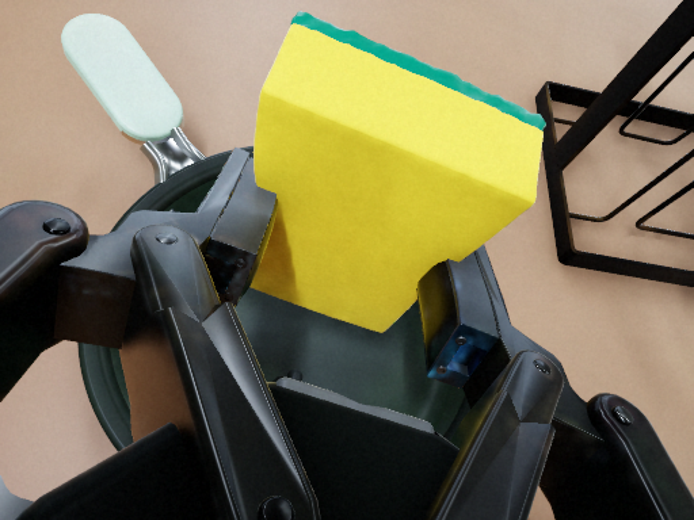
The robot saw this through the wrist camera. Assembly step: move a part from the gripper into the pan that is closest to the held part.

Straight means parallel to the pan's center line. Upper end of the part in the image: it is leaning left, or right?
right
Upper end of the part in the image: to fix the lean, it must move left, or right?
left
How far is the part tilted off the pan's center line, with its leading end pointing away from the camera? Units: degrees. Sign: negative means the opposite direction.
0
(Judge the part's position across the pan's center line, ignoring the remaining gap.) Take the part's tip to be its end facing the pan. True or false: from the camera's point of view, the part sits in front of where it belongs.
False
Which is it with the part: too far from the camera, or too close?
Too far from the camera, 10.2 mm.
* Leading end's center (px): (320,280)
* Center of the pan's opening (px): (303,303)
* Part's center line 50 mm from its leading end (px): (360,220)
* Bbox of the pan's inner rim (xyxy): [94, 152, 484, 515]
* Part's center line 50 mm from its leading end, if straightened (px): (343,213)
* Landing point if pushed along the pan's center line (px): (319,284)
